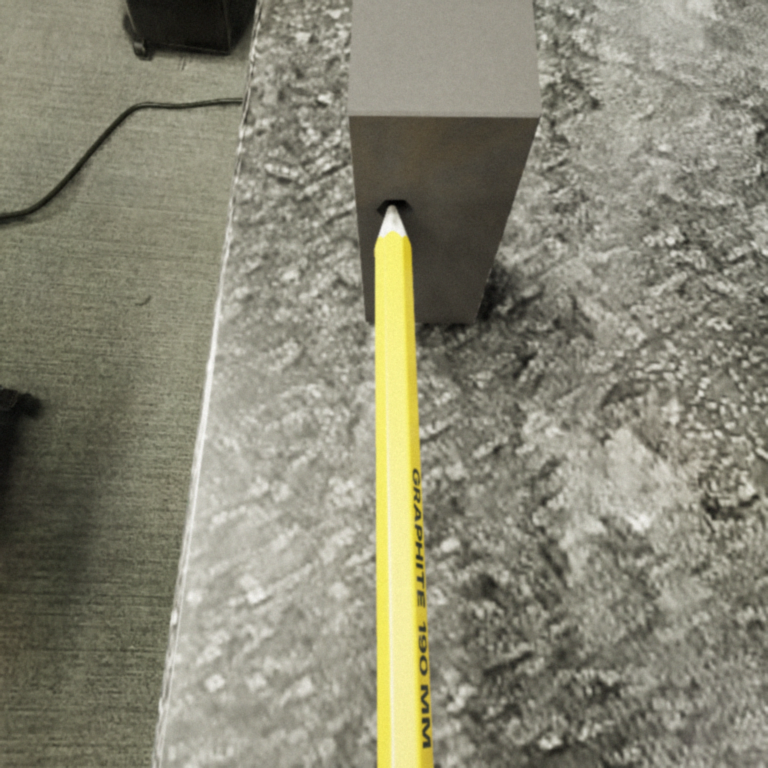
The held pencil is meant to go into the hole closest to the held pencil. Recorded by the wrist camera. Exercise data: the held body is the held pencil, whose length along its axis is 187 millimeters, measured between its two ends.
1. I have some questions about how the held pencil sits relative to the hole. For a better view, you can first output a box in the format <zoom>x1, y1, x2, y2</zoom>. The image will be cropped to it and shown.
<zoom>280, 120, 510, 350</zoom>
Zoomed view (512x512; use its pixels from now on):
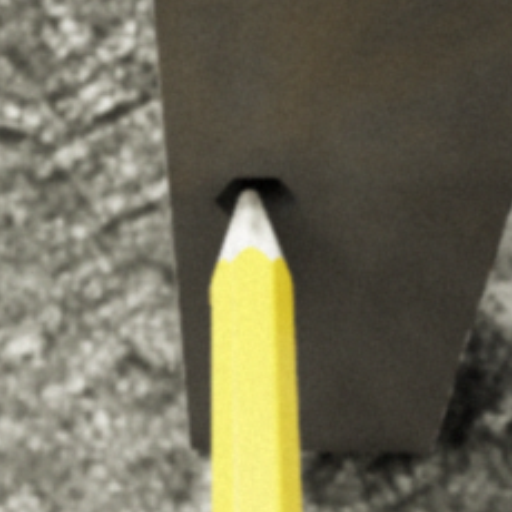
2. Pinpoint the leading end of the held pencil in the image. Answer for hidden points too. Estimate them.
(249, 193)
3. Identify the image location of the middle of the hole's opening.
(256, 201)
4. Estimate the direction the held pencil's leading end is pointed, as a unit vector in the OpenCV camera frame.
[-0.01, -0.88, 0.47]
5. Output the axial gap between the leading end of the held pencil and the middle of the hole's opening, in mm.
1.2 mm
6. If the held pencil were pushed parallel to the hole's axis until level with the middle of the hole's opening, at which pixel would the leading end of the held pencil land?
(249, 184)
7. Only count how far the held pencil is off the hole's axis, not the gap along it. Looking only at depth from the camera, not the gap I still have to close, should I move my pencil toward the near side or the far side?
Toward the far side.
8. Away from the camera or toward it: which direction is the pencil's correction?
Away from the camera.
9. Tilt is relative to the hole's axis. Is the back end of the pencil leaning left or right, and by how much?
Right, 2°
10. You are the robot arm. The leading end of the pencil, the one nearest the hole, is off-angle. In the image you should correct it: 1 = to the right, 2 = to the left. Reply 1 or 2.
1
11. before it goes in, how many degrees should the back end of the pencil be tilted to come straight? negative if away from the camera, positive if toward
-9°
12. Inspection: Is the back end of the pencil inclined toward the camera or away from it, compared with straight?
The back end is inclined 9° toward the camera.
